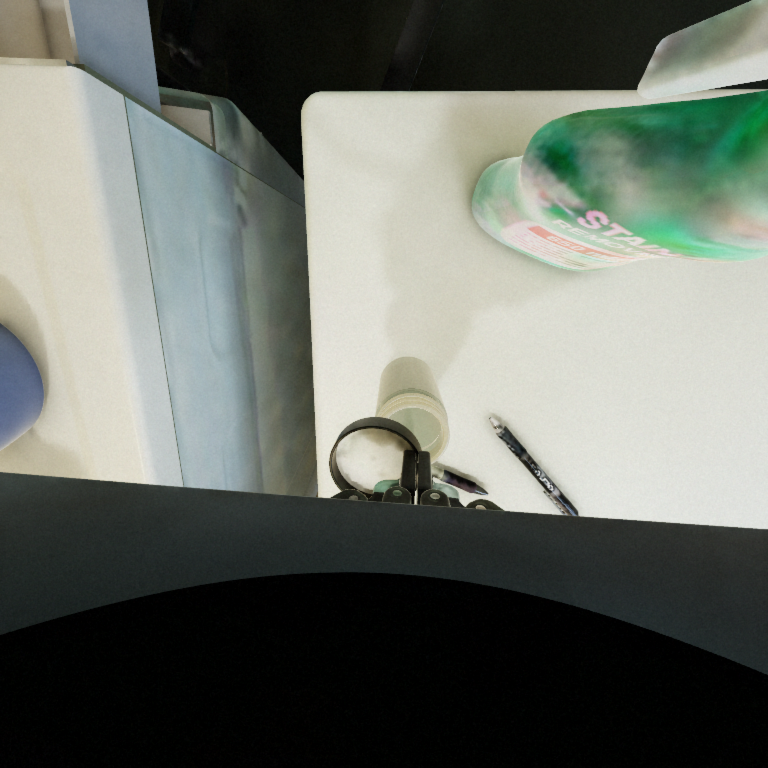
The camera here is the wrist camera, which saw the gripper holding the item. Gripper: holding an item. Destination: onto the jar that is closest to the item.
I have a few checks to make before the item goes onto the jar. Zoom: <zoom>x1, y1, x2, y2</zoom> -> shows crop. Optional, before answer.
<zoom>290, 350, 500, 560</zoom>
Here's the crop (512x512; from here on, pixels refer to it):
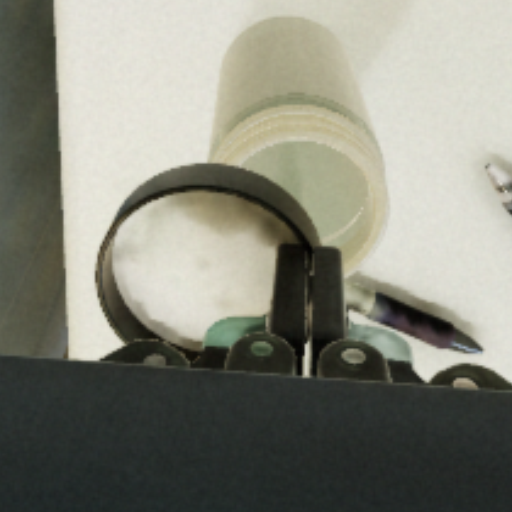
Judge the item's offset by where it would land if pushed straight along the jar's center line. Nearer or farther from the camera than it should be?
farther
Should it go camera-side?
Yes.
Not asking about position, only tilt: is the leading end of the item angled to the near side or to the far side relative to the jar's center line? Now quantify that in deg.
0 degrees
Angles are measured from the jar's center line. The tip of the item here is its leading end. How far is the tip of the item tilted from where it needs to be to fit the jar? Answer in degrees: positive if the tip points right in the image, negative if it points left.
+5°
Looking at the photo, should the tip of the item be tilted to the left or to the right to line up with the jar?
To the left.
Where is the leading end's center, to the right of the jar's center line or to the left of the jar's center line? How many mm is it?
20.2 mm left
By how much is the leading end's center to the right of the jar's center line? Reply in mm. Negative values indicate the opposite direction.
-20.2
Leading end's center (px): (214, 259)
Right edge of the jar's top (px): (390, 212)
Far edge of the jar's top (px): (298, 293)
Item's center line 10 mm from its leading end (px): (209, 281)
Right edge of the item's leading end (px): (324, 263)
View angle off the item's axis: 30 degrees
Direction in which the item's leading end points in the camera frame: [0.11, -0.31, 0.94]
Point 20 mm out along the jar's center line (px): (303, 254)
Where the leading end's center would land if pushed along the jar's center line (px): (216, 244)
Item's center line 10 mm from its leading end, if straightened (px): (213, 281)
